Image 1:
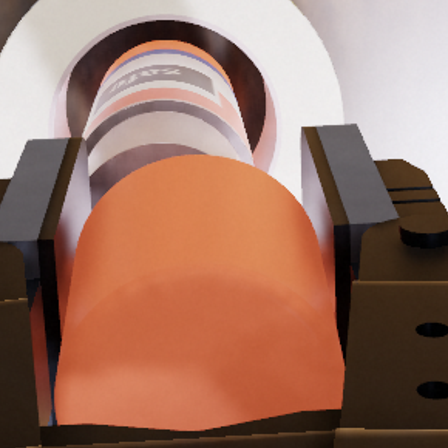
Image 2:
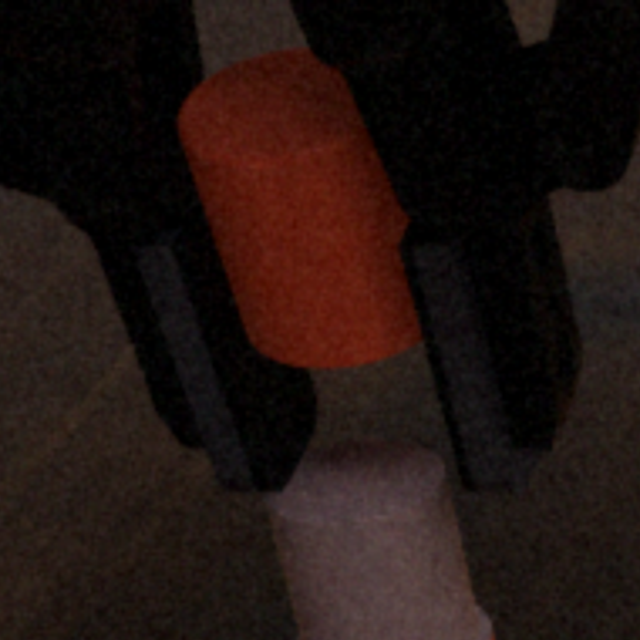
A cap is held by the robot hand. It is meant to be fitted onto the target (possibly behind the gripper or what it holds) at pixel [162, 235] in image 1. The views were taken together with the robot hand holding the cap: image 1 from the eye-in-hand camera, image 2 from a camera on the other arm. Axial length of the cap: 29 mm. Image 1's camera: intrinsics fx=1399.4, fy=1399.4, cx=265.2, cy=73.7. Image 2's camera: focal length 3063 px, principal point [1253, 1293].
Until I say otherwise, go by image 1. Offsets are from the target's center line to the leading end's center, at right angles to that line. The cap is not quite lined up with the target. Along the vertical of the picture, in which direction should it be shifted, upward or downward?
Downward

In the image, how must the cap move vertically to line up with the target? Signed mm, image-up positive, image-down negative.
-2.1 mm

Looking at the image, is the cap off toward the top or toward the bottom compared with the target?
It's off toward the top of the image.

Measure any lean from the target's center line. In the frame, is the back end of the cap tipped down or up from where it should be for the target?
down

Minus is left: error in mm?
4.1 mm
